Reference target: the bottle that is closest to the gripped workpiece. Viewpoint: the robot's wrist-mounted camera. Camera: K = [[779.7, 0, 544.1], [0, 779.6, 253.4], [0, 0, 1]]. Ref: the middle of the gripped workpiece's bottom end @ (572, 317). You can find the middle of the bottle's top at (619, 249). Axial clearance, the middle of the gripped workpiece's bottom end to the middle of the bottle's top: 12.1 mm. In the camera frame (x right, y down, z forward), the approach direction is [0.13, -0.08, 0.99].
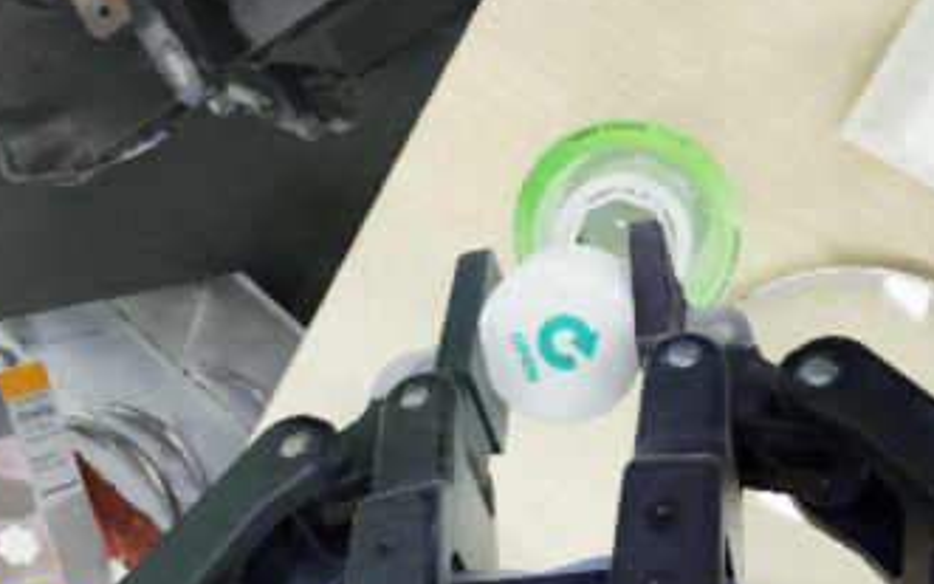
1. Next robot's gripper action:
Swing the gripped workpiece's back end 3 deg toward the top of the picture, pivoting on its leading end. Move the gripped workpiece 0.86 cm to the right and 1.27 cm toward the top of the picture. Then guide it straight on.
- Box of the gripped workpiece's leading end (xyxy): [499, 244, 648, 389]
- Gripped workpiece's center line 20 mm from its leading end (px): (559, 342)
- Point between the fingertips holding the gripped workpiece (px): (569, 271)
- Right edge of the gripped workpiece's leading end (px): (648, 319)
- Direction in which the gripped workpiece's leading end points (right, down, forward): [0.15, -0.14, 0.98]
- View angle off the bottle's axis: 5 deg
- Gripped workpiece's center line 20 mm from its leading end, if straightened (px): (561, 336)
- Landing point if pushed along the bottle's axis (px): (578, 308)
